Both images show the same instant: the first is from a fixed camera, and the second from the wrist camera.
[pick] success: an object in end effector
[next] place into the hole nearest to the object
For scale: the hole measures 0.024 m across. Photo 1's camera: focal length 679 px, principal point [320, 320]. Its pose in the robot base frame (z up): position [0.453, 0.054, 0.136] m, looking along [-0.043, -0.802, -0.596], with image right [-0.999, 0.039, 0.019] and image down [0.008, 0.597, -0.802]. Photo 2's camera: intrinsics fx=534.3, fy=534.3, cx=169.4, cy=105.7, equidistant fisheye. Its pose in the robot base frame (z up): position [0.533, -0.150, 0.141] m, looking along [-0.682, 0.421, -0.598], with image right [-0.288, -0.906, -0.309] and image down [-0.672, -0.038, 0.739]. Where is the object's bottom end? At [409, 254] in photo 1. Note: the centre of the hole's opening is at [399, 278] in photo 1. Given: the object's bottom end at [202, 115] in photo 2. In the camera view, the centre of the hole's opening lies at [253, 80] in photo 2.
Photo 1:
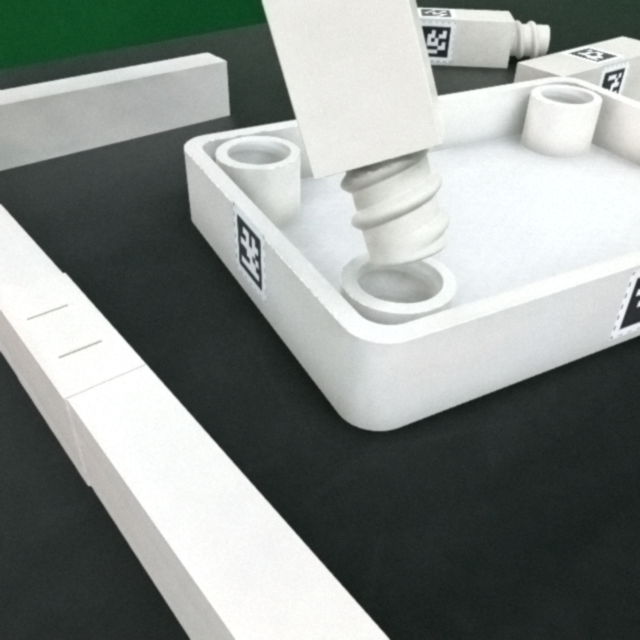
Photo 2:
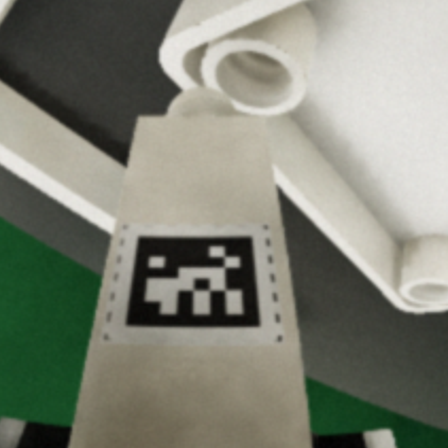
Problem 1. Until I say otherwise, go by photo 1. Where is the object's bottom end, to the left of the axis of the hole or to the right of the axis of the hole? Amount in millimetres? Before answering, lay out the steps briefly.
Leading end at [409, 254], hole at [399, 278]
Gap along the axis ≈ 15.2 mm
Pushed straight in, it lands at [404, 303]
Its miss has a component of 7.0 px to the right
Scale that way ≈ 3.65 px/mm
Offset = 7.0 / 3.65 = 1.9 mm
Answer: 1.9 mm right

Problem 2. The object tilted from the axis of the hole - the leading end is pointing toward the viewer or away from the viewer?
Toward

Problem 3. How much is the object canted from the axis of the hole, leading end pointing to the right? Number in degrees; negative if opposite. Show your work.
Leading end at [409, 254]
50 mm back along its center line: [357, 53]
If it were straight, that would be at [432, 51]
The difference has a component of 77.8 px to the left
At about 4.5 px/mm, that's 77.8 / 4.5 = 17.3 mm
Its rear end leans asin(17.3 / 50) = 20° that way, so its leading end points to the right
Answer: 20

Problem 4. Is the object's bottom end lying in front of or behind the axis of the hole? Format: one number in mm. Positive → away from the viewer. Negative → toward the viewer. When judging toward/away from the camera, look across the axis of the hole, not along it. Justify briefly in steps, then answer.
Photo 1: leading end at [409, 254], hole at [399, 278]
Photo 2: leading end at [202, 115], hole at [253, 80]
Let g be the gap along the axis, d the offset away from photo 1's camera, and s the offset to the right in photo 1
s ≈ 1.9 mm
In photo 1 it looks 6.3 mm out along the axis: 0.84 g + 0.54 d = 6.3
In photo 2 it looks -11.4 mm across the axis (right is positive): 0.98 d + 0.18 s = -11.4
Solving: g = 15.2 mm, d = -12.0 mm
Answer: -12.0
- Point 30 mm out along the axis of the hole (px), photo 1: [410, 180]
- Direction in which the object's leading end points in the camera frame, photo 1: [0.28, 0.92, 0.28]
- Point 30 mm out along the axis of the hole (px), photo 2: [229, 160]
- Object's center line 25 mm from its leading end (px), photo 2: [201, 165]
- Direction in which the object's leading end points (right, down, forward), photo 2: [0.06, -0.48, 0.87]
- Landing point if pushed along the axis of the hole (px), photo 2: [215, 78]

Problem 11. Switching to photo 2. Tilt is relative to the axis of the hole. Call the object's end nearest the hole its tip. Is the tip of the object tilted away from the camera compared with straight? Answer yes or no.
yes

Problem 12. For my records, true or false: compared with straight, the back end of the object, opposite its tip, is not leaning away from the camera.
True

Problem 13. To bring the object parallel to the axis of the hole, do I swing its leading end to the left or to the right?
Right

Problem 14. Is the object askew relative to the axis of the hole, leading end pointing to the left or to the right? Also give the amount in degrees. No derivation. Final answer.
10° left
